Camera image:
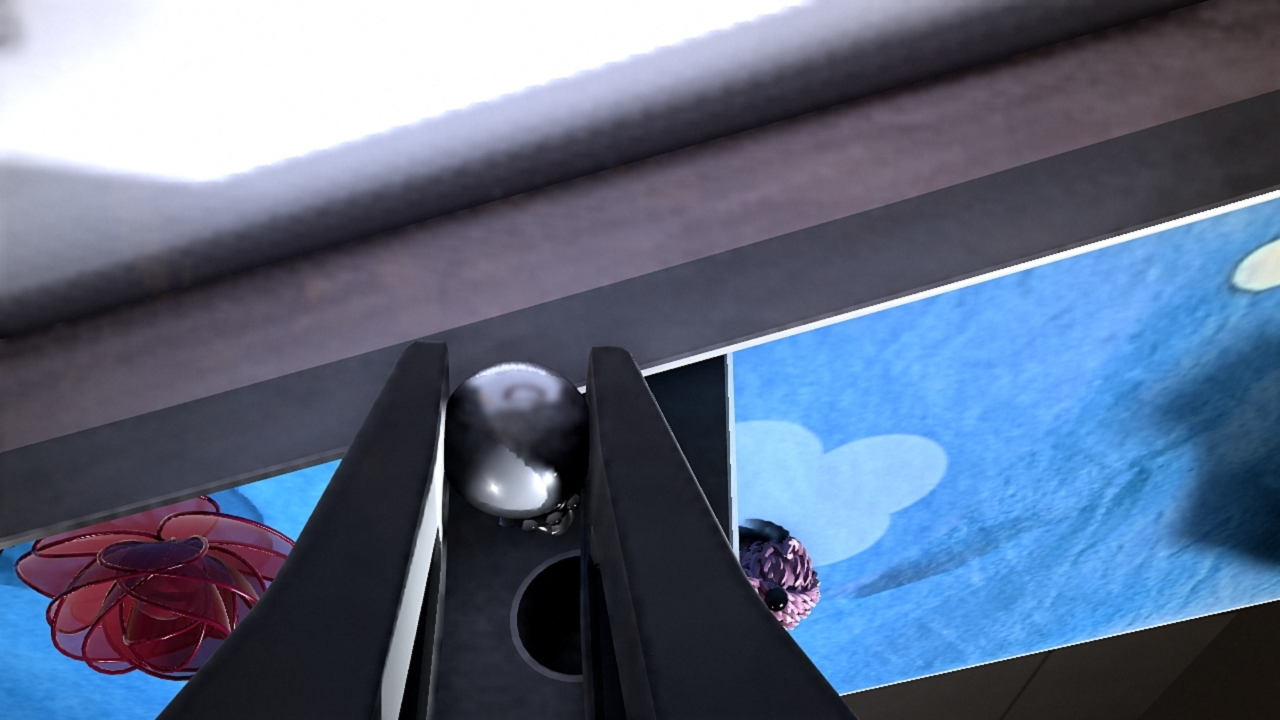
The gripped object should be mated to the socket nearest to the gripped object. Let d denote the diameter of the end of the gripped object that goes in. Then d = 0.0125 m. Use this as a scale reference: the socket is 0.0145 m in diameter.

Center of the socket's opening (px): (580, 613)
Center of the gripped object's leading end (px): (554, 532)
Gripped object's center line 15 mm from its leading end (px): (519, 446)
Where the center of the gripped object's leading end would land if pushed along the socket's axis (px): (590, 633)
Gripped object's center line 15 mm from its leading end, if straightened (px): (524, 447)
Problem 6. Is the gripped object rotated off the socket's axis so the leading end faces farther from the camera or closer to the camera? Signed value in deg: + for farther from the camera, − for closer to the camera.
-1
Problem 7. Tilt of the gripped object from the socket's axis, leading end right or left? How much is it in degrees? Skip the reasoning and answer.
1° right
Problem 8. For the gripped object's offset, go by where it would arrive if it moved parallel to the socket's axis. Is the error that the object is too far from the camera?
No
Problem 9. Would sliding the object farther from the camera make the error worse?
No
